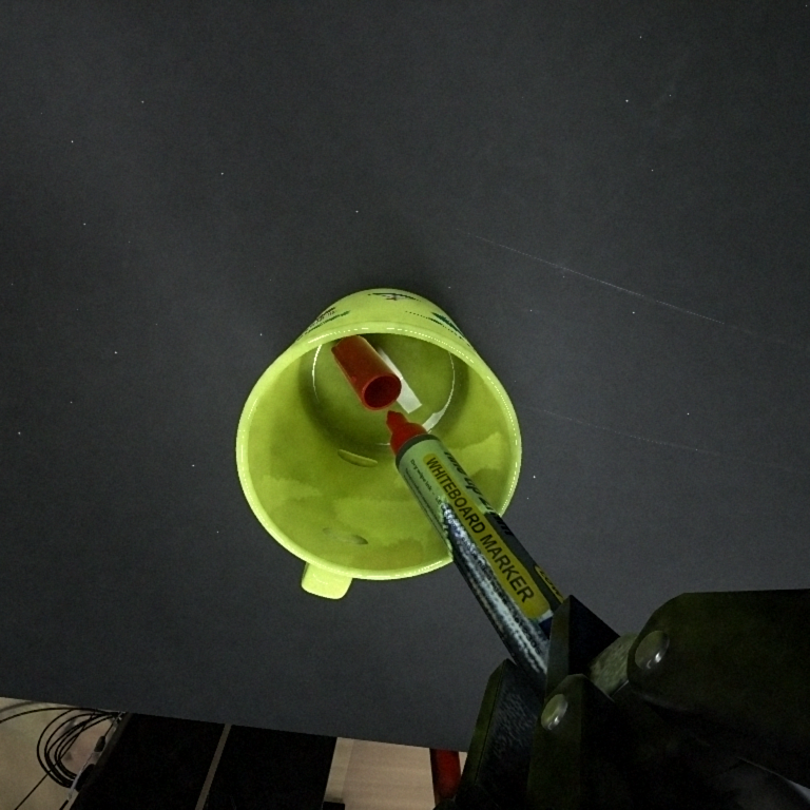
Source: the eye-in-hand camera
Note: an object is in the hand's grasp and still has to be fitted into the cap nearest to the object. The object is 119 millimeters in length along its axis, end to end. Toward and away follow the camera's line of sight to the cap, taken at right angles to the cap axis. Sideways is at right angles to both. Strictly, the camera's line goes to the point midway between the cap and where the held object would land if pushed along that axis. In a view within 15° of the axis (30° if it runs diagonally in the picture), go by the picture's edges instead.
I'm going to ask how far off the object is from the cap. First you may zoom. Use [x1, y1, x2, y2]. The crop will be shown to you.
[330, 350, 460, 480]
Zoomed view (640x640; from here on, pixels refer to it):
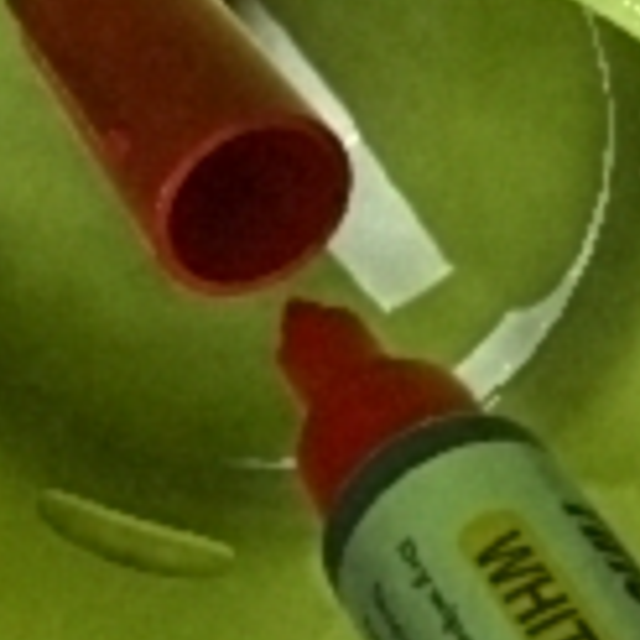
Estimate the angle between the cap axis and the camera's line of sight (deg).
43°
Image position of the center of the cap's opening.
(254, 207)
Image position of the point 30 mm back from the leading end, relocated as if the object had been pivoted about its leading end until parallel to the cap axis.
(474, 553)
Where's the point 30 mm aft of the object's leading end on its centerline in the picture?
(455, 541)
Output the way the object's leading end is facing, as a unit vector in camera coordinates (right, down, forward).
[-0.40, -0.53, 0.75]
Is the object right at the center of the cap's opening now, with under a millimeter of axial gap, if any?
no
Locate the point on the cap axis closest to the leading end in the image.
(311, 283)
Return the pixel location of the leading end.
(291, 304)
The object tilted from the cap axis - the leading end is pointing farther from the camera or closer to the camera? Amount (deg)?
farther, 4°
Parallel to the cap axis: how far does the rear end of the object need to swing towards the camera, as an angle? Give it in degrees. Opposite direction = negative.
-4
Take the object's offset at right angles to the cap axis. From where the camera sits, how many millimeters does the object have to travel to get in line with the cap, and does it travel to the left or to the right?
2.2 mm, to the right
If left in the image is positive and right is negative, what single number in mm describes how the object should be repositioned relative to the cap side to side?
-2.2 mm
